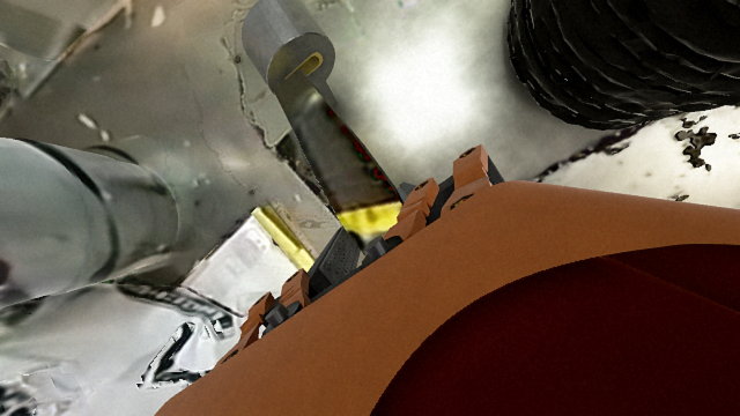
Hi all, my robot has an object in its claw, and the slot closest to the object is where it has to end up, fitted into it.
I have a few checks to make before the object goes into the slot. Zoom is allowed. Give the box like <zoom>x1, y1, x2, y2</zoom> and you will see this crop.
<zoom>160, 10, 370, 220</zoom>
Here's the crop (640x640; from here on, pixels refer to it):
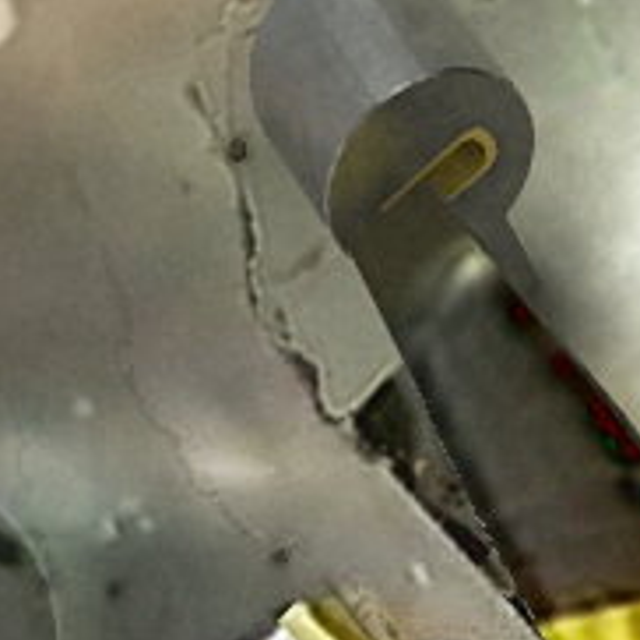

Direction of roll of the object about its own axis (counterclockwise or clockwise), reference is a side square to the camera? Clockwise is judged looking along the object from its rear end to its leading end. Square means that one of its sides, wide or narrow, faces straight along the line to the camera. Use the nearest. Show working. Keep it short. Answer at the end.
Across its leading end, its midline runs from (354, 258) to (437, 185)
Square to the camera, that would run from (348, 252) to (442, 192)
So it's rolled about 10° counterclockwise
Answer: Counterclockwise

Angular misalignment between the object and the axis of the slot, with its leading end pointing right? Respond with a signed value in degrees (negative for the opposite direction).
+1

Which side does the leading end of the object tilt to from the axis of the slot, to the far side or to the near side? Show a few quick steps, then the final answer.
If it were straight, the object would be seen about 54° from end-on
It's seen about 48° from end-on
Its rear end leans 54 - 48 = 6° to the near side, so its leading end points to the far side
Answer: Far side

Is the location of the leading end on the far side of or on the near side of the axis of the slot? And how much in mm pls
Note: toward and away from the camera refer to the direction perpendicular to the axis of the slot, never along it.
Near side, 14.6 mm

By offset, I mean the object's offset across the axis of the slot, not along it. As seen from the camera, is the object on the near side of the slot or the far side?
near

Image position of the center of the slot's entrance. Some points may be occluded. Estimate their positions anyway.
(437, 185)

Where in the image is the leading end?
(395, 222)

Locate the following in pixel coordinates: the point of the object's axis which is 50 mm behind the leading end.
(496, 381)

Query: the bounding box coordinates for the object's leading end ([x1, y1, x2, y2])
[347, 178, 442, 264]

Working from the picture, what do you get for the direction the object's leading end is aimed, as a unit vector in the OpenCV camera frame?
[-0.54, -0.83, 0.13]

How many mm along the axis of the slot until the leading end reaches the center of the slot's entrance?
12.0 mm

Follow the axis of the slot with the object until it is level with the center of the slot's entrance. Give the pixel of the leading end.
(369, 183)

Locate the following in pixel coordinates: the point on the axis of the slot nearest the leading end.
(461, 222)
